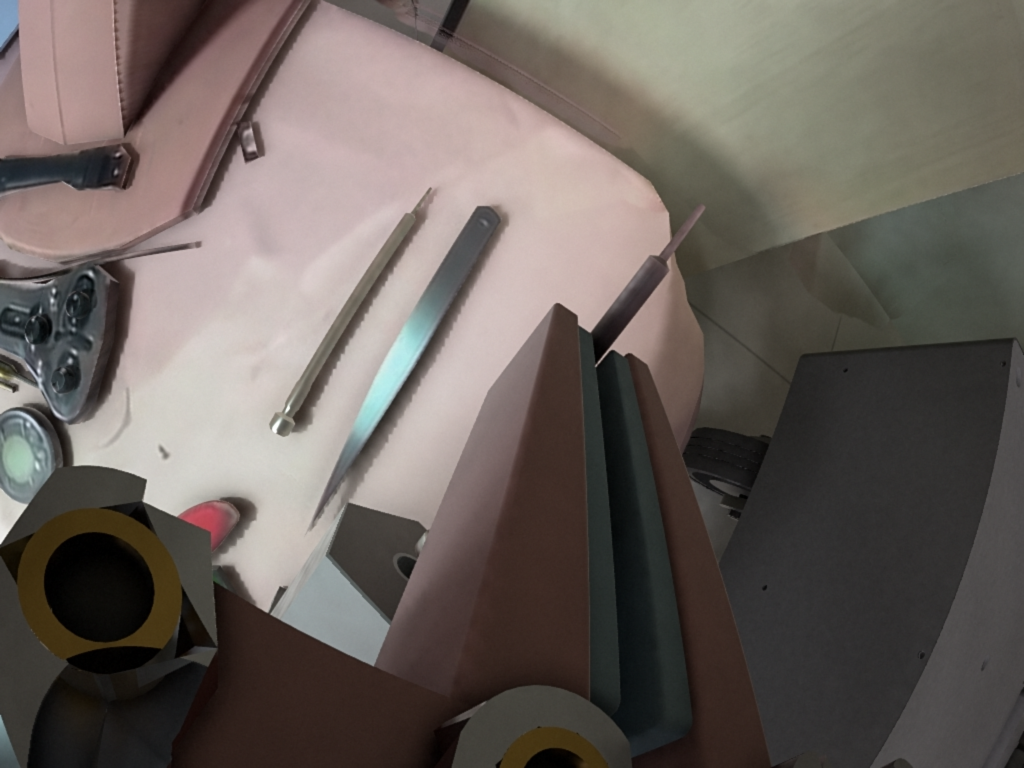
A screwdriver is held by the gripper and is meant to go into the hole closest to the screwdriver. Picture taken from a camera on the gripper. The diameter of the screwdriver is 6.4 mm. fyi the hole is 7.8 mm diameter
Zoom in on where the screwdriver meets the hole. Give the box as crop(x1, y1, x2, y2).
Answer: crop(360, 520, 460, 620)
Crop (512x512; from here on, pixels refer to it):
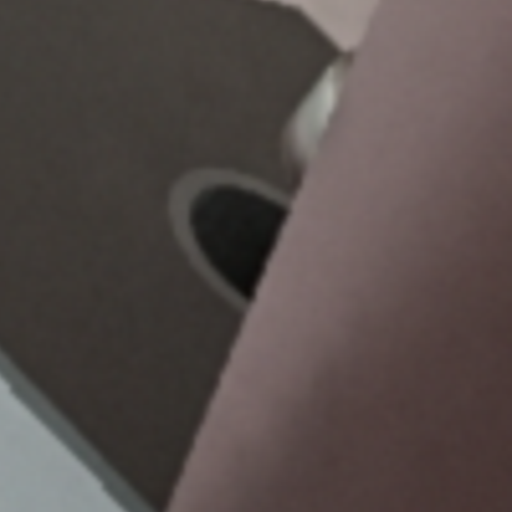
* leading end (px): [341, 182]
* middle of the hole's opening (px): [271, 255]
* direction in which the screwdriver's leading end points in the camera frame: [-0.57, 0.76, 0.32]
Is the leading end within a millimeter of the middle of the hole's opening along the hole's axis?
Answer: no
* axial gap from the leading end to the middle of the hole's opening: 5 mm
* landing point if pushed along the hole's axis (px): [278, 258]
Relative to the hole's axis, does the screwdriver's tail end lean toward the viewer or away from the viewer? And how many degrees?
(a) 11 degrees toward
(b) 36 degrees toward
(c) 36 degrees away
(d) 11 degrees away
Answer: a
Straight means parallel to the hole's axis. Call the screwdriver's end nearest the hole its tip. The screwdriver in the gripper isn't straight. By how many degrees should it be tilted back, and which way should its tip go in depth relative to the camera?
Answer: 11°, tip toward the camera
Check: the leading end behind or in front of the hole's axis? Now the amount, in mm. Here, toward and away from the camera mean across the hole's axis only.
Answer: 0 mm
